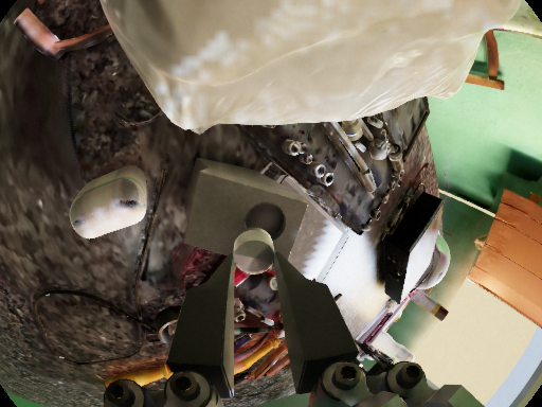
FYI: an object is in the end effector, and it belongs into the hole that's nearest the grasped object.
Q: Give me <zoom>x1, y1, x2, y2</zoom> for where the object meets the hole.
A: <zoom>180, 170, 300, 290</zoom>
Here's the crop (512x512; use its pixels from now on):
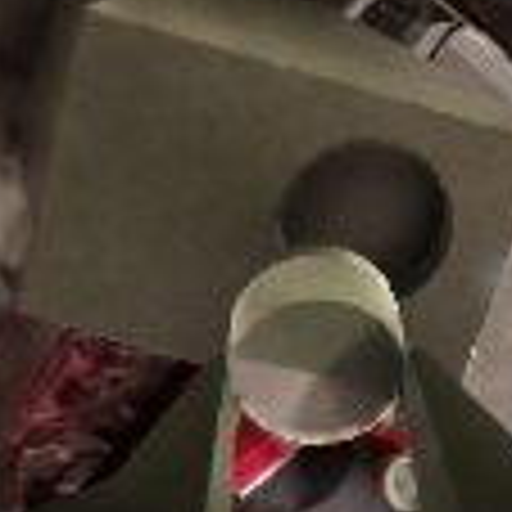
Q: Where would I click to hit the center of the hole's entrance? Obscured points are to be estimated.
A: x=365, y=226
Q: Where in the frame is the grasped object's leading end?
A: x=314, y=317
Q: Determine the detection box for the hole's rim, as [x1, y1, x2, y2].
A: [276, 140, 453, 306]
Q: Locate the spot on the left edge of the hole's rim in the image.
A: x=276, y=235
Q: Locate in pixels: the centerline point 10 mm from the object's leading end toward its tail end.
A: x=317, y=362
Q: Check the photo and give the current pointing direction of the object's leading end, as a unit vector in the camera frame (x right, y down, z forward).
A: [-0.10, -0.30, 0.95]
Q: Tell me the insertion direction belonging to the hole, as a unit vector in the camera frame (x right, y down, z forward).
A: [-0.08, -0.23, 0.97]
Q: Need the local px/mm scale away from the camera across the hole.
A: 7.3
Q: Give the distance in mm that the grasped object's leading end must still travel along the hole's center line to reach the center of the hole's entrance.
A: 18.5 mm
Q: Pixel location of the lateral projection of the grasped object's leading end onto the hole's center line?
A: x=375, y=278
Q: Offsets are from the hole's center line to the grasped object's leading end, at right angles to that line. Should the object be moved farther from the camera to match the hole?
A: No
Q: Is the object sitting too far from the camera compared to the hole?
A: Yes
